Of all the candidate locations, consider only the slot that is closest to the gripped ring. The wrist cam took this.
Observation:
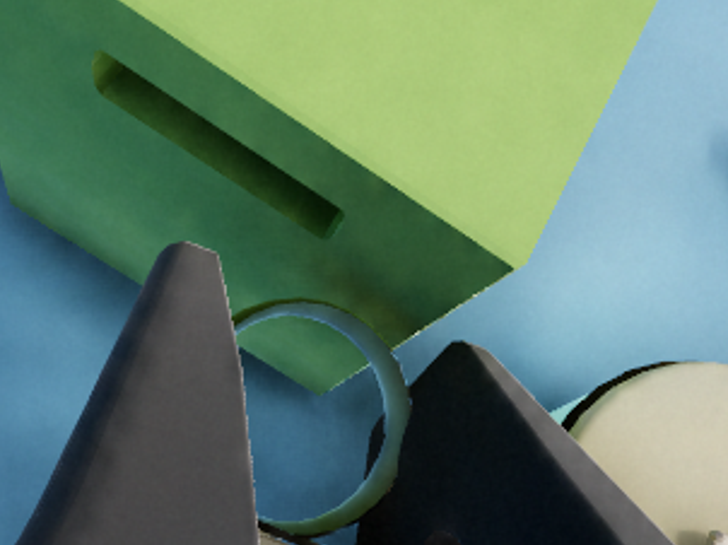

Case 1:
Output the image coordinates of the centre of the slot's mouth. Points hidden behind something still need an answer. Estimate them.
(218, 151)
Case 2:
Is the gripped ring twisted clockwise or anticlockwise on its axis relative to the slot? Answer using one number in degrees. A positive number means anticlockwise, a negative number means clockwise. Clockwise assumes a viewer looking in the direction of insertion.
-8
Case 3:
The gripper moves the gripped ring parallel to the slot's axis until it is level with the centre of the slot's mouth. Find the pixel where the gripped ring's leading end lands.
(349, 297)
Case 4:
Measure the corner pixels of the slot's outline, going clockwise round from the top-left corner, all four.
(91, 42), (351, 216), (329, 245), (92, 89)
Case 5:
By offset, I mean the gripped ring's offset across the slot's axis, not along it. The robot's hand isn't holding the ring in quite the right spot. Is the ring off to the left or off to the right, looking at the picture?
It's off to the right.
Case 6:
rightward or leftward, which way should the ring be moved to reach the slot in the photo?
leftward
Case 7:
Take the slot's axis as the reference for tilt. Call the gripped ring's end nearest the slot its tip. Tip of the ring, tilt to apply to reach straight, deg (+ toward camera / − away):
-5°
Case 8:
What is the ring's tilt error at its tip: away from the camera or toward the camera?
The tip is off by 5° toward the camera.
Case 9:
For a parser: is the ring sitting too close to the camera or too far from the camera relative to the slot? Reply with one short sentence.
It is too far from the camera.
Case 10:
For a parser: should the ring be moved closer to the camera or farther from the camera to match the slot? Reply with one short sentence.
It should be moved closer to the camera.
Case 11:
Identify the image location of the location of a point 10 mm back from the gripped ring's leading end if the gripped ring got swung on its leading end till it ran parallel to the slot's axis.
(284, 409)
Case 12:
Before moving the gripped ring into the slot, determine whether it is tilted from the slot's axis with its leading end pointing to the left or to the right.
left
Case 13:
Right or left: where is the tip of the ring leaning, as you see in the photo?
left
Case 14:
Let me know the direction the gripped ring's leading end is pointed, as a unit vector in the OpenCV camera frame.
[0.37, -0.91, 0.22]
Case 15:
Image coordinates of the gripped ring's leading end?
(341, 310)
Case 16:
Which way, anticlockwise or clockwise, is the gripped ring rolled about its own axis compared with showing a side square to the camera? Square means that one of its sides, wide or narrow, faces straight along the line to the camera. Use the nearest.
clockwise
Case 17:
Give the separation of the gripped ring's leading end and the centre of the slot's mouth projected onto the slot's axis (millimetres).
1
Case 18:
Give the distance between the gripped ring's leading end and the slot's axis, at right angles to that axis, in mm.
17
